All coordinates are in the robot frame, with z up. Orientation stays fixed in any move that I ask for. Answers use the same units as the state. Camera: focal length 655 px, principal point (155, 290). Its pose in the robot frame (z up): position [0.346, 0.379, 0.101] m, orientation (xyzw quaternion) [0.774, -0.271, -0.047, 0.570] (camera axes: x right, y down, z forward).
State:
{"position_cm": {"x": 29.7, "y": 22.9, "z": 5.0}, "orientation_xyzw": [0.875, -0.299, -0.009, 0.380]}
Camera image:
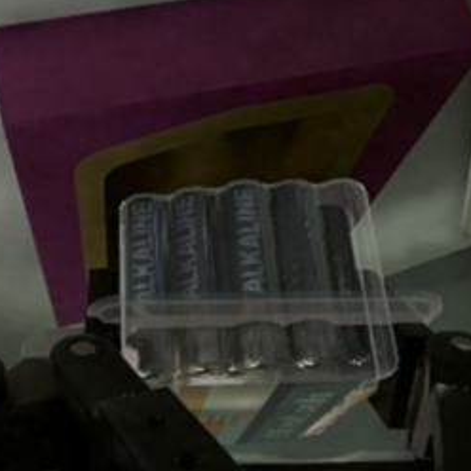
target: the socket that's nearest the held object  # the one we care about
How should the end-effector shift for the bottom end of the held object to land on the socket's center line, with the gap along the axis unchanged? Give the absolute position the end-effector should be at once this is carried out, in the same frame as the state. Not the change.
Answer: {"x": 29.7, "y": 22.8, "z": 5.0}
